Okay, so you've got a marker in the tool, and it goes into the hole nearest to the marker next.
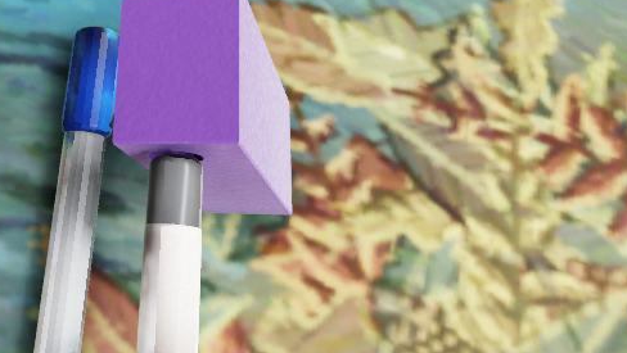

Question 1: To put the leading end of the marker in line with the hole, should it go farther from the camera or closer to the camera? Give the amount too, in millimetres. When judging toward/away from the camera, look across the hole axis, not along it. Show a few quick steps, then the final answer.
Leading end at (176, 157), hole at (175, 157)
Gap along the axis ≈ 1.3 mm
Pushed straight in, it lands at (176, 151)
Its miss has a component of 5.4 px closer to the camera
Scale that way ≈ 0.91 px/mm
Offset = 5.4 / 0.91 = 5.9 mm
Answer: farther, 5.9 mm

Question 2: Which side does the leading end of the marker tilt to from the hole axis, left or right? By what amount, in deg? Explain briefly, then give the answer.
Leading end at (176, 157)
30 mm back along its center line: (169, 302)
If it were straight, that would be at (171, 302)
The difference has a component of 1.9 px left
At about 4.84 px/mm, that's 1.9 / 4.84 = 0.4 mm
Its back end leans asin(0.4 / 30) = 1° that way, so its leading end points right
Answer: right, 1°
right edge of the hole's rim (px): (203, 158)
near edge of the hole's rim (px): (175, 151)
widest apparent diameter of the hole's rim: 57 px
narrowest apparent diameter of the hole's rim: 12 px
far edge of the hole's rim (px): (174, 162)
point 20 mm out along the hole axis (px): (171, 248)
